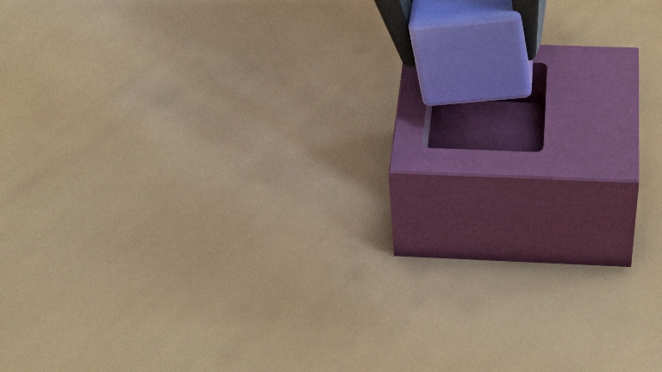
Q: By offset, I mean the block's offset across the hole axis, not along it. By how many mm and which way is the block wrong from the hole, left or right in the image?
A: 1.4 mm left
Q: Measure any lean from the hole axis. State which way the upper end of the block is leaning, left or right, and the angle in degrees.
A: Left, 7 degrees
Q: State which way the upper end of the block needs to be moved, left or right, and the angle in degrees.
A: Right, 7 degrees
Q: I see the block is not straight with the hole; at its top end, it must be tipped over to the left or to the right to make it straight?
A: It must be tipped to the right.
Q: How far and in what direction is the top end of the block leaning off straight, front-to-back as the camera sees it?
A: 10° away from the camera
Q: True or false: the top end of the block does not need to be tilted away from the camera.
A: True
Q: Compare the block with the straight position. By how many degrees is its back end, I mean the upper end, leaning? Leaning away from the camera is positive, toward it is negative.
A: +10°
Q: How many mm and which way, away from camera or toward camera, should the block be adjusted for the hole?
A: 4.3 mm toward the camera.
